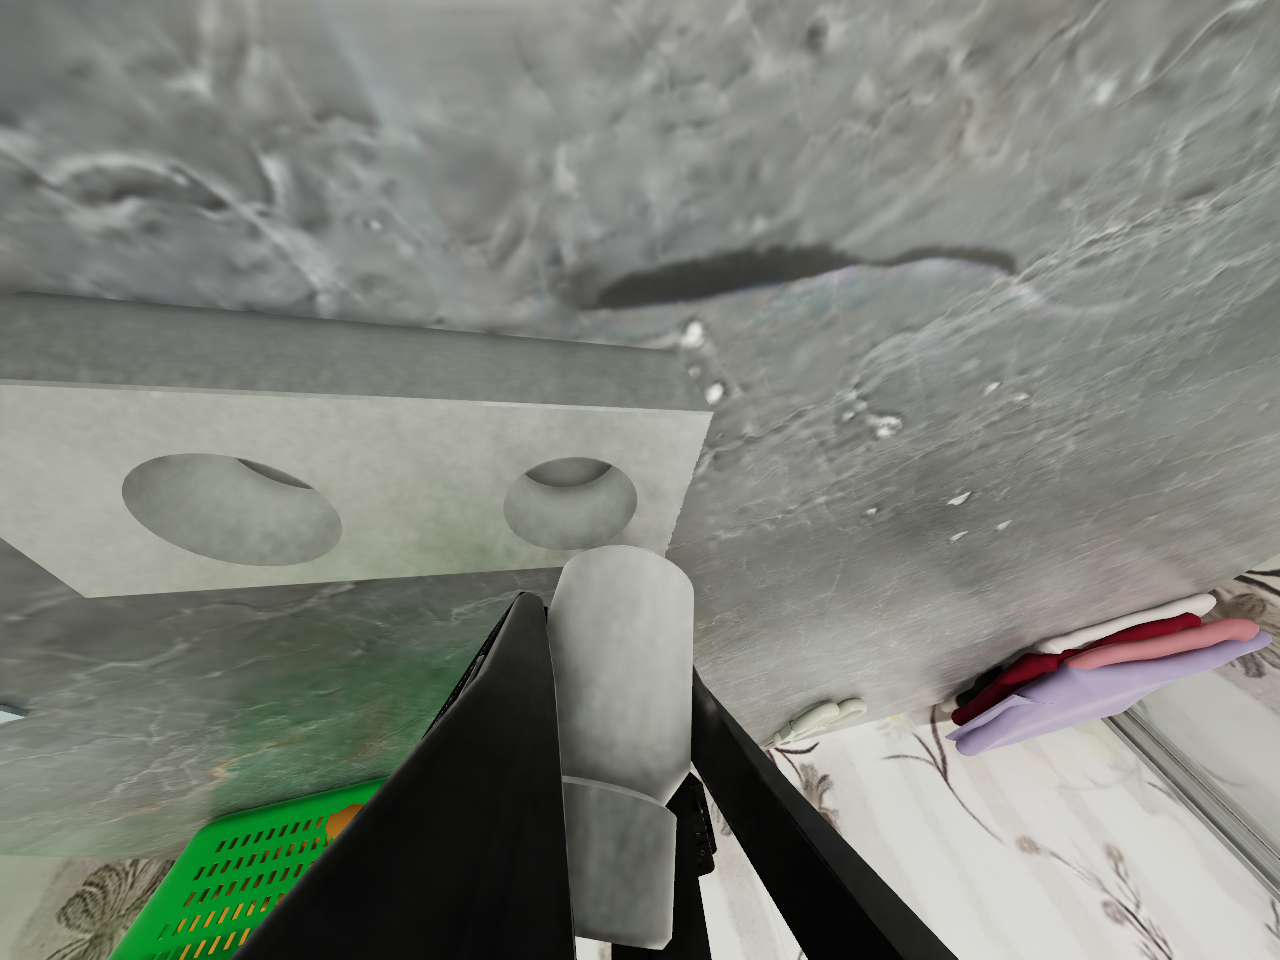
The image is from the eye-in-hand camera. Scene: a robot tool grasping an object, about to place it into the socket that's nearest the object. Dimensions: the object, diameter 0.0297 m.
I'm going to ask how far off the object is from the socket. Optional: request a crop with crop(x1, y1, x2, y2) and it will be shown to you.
crop(240, 310, 860, 930)
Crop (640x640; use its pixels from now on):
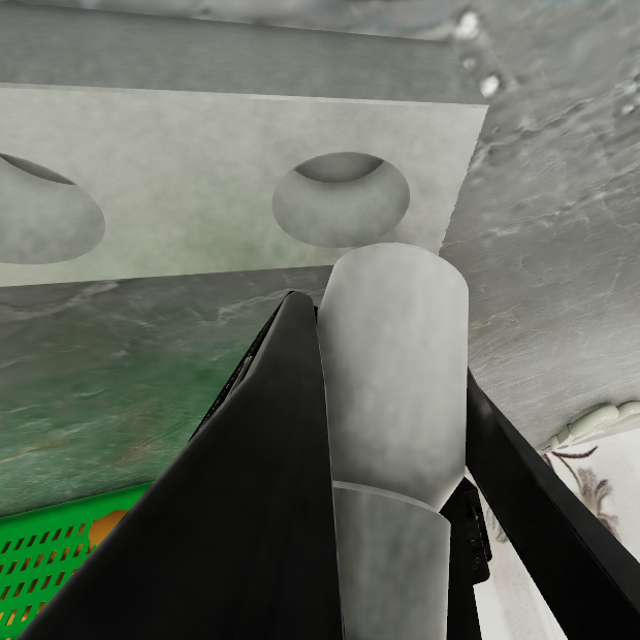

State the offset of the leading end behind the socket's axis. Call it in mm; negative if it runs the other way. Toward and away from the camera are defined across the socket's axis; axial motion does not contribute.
7.8

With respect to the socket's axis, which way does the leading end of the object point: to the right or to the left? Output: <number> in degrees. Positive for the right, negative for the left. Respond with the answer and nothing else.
19

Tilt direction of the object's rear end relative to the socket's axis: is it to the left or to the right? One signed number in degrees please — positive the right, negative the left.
-19

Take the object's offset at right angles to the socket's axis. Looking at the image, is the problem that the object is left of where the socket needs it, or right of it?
It's right of it.

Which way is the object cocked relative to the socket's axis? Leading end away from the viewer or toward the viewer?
away

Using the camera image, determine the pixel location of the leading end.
(400, 280)

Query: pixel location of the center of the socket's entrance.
(343, 205)

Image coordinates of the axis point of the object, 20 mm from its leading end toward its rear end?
(383, 374)

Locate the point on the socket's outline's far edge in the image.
(352, 246)

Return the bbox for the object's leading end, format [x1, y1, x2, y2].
[336, 237, 465, 315]

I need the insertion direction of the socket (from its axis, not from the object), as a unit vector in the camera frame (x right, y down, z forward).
[-0.20, -0.66, 0.72]

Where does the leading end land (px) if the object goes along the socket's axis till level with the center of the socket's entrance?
(387, 219)
